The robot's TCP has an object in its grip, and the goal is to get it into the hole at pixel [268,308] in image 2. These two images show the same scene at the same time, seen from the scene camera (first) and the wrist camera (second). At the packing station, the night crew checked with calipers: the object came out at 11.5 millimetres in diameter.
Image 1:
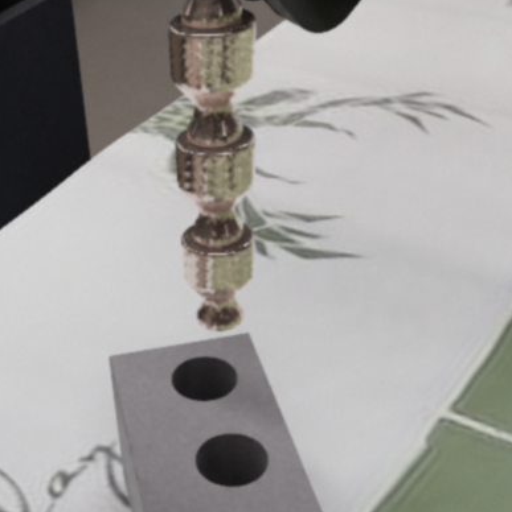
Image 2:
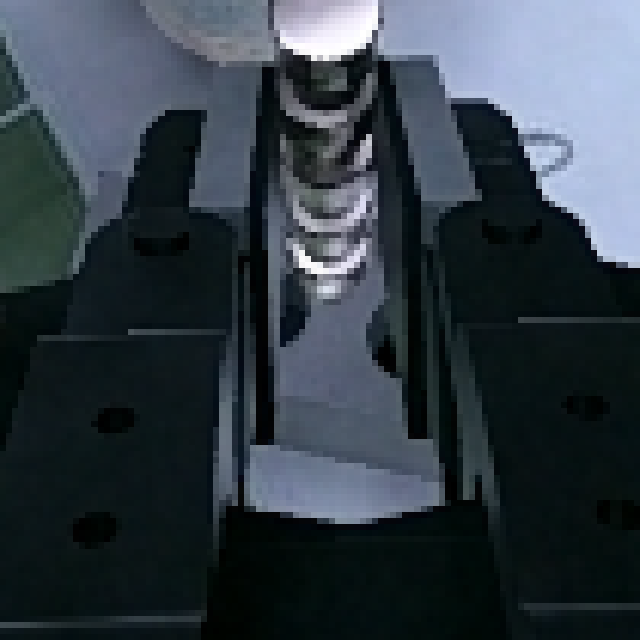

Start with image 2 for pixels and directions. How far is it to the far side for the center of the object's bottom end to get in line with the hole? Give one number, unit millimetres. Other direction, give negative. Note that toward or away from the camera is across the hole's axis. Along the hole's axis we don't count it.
6.2

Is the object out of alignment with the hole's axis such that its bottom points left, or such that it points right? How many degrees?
4 degrees left

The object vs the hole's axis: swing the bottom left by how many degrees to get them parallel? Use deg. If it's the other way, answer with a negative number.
-4

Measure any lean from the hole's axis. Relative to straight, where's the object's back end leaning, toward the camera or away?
It's leaning toward the camera.

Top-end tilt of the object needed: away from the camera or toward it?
The top end needs tilting 2° away from the camera.
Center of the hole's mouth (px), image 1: (231, 459)
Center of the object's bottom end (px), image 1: (220, 319)
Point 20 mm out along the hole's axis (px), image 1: (233, 376)
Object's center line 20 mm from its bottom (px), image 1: (217, 210)
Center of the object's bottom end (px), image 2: (328, 276)
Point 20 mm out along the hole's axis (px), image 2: (252, 263)
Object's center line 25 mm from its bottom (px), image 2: (328, 212)
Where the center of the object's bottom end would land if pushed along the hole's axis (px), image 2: (340, 326)
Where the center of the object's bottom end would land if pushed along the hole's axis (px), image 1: (220, 414)

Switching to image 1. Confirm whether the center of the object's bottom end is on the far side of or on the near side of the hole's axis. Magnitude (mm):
11.6 mm to the far side

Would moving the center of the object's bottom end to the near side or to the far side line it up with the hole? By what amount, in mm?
11.6 mm to the near side
